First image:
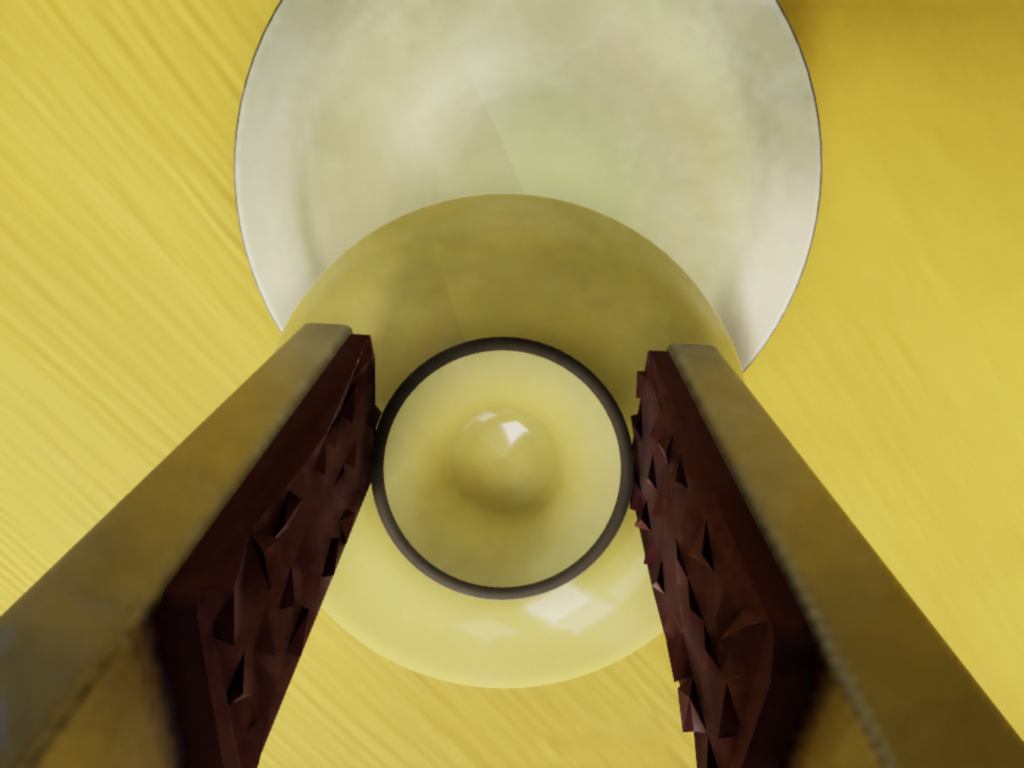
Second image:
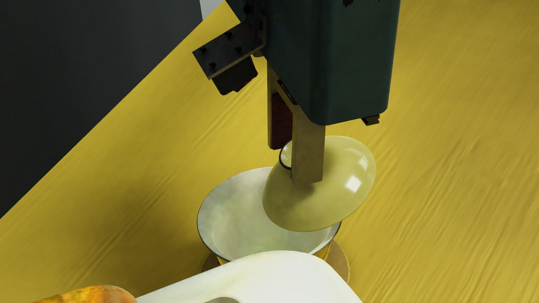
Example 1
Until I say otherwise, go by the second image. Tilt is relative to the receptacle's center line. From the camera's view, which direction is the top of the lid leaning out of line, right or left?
Left
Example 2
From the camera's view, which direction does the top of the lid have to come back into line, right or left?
Right
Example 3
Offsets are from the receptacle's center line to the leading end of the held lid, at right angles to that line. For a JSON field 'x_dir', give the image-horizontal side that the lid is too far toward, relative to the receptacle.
right
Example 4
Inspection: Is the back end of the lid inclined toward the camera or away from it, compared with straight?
The back end is inclined 5.4° toward the camera.
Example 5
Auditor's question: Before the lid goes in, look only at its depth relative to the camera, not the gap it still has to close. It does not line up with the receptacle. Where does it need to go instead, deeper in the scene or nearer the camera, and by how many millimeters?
Nearer the camera, 9.2 mm
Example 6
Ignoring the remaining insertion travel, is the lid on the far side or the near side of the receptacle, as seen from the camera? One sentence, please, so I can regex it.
It is on the far side.
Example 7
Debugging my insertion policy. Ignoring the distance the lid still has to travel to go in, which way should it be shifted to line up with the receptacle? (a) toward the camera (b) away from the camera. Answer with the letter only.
a
